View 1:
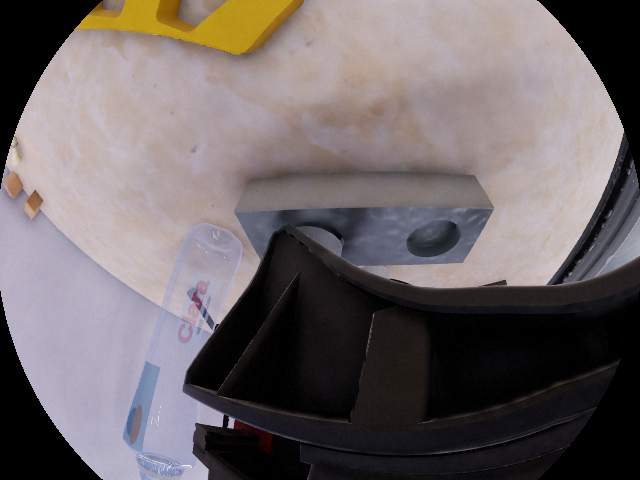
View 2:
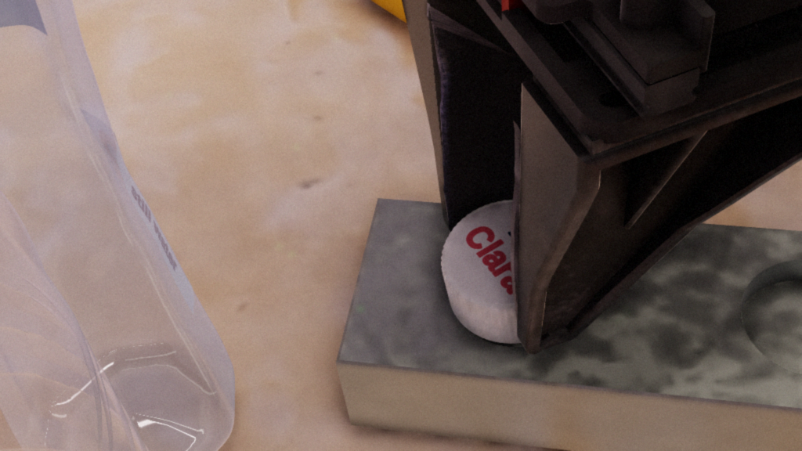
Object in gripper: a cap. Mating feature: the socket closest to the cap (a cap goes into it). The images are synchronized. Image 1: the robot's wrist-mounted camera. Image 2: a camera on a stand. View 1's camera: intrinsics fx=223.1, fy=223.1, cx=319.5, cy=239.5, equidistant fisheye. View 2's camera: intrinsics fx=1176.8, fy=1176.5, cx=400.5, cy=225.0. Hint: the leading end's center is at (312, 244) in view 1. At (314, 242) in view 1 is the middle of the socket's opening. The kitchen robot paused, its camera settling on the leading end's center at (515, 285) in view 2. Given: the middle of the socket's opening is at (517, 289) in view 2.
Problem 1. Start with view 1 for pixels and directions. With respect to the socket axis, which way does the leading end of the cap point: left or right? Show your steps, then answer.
Leading end at (312, 244)
10 mm back along its center line: (309, 261)
If it were straight, that would be at (310, 260)
The difference has a component of 1.6 px left
At about 2.01 px/mm, that's 1.6 / 2.01 = 0.8 mm
Its back end leans asin(0.8 / 10) = 5° that way, so its leading end points right
Final answer: right
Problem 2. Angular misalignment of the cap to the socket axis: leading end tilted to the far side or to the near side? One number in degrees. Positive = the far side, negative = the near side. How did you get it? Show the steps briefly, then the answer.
If it were straight, the cap would be seen about 53° from end-on
It's seen about 57° from end-on
Its back end leans 57 - 53 = 4° to the far side, so its leading end points to the near side
Final answer: -4
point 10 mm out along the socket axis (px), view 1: (312, 257)
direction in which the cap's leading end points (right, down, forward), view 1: [0.17, -0.81, 0.57]
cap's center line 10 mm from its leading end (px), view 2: (510, 259)
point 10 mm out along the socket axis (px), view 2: (516, 262)
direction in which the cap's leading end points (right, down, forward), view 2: [0.19, 0.60, 0.77]
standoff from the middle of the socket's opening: 1.8 mm
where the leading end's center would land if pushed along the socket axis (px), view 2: (515, 289)
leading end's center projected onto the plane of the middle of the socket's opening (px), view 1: (313, 242)
